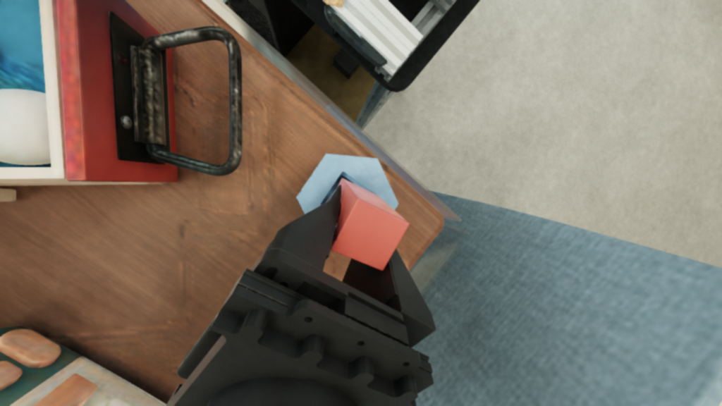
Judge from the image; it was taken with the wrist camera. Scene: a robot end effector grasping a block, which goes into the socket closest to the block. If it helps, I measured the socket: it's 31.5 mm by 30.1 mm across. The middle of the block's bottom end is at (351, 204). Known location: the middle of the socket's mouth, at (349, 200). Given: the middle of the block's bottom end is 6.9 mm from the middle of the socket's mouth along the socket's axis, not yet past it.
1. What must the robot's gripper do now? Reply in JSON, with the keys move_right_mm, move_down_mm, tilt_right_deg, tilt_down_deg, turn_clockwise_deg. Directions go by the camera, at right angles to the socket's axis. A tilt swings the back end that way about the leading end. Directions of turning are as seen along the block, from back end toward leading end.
{"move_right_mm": -0.7, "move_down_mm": -2.0, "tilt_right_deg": -3, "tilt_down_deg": -11, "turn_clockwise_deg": 8}

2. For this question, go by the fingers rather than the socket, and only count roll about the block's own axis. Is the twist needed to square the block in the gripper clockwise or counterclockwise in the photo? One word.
clockwise

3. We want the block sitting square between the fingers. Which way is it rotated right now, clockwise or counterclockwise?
Right now it's rotated counterclockwise, by 8°.
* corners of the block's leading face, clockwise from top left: (341, 177), (378, 195), (360, 229), (323, 213)
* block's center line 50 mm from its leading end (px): (366, 229)
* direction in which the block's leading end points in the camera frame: [-0.19, -0.25, 0.95]
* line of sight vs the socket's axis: 7°
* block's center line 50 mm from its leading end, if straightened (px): (362, 210)
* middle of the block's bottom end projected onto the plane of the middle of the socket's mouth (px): (350, 203)
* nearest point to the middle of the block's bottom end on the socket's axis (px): (350, 201)
